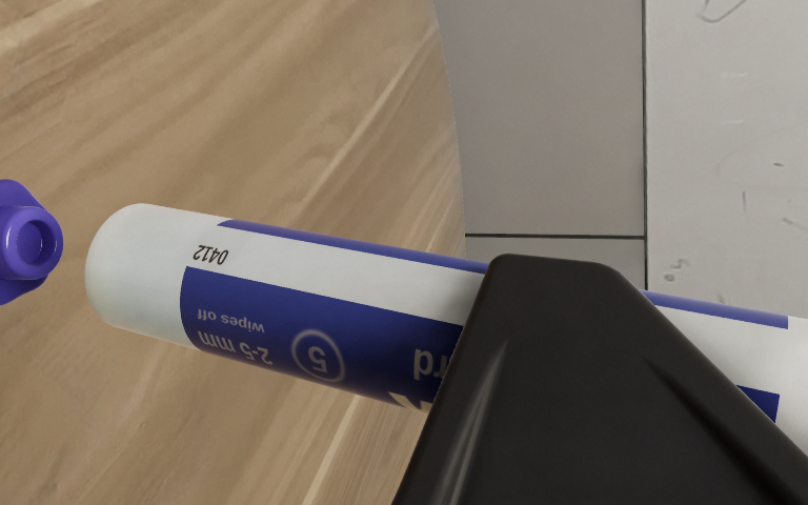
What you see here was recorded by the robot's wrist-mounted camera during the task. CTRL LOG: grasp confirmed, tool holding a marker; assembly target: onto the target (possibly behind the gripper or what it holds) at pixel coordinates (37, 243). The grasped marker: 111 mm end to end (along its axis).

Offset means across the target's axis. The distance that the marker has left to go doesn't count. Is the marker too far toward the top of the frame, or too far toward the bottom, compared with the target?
Too far toward the bottom

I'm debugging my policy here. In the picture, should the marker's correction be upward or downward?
Upward

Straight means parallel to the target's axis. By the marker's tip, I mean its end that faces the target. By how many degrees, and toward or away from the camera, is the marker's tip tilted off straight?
4 degrees, away from the camera.

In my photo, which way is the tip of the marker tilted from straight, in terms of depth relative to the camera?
Away from the camera

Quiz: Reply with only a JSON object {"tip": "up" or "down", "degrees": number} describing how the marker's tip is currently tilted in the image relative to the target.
{"tip": "up", "degrees": 8}

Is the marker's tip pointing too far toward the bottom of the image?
No

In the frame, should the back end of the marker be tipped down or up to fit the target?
up
